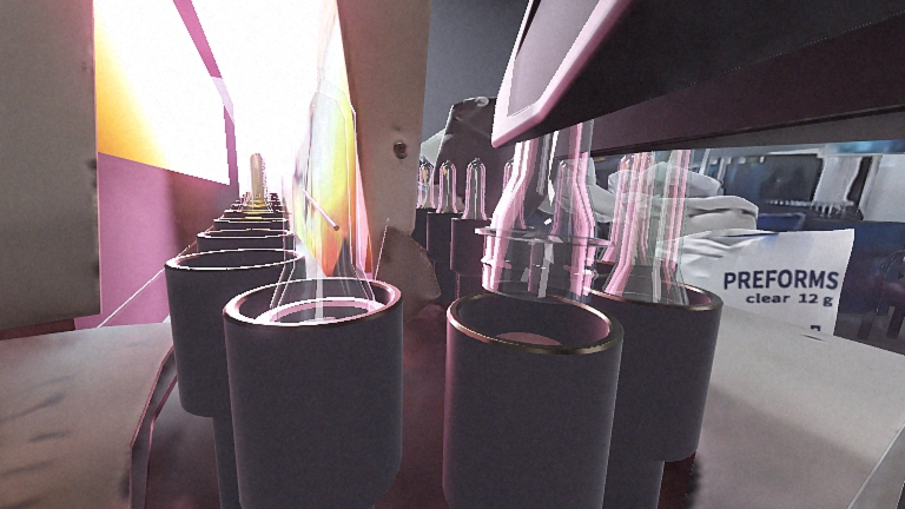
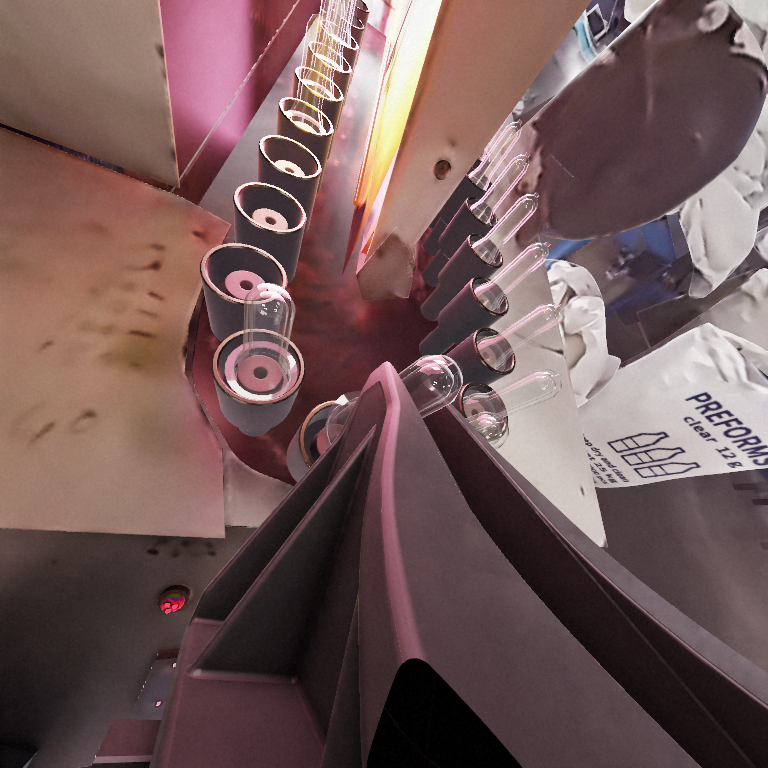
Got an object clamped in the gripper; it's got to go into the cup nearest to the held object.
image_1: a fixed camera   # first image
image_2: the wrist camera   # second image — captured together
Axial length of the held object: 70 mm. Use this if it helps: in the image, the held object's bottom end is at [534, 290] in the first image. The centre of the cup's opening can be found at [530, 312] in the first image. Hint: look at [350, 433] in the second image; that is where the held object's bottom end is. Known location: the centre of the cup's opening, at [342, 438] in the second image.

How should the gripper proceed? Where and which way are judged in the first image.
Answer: Swing the object's tail end 2° to the left and 5° nearer to the camera, pivoting on its leading end. Shift the object 3 mm nearer to the camera. Then slide it straight in.
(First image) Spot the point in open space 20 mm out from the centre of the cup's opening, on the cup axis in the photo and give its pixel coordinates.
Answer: [536, 226]
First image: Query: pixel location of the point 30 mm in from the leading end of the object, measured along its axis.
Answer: [549, 163]
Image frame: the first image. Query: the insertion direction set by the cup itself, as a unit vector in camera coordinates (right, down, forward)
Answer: [-0.03, 0.99, 0.16]
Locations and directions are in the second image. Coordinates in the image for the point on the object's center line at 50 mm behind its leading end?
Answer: [413, 394]
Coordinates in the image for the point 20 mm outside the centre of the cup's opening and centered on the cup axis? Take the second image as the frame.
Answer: [356, 427]
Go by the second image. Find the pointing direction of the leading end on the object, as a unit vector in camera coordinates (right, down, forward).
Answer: [-0.50, 0.40, 0.77]
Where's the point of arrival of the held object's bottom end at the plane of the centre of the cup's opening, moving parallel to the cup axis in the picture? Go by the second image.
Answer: [347, 436]
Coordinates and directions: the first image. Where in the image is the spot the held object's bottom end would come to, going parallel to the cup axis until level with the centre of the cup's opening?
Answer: [533, 308]
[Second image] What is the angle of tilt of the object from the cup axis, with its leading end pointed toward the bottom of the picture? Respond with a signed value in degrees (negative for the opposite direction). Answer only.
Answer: 1
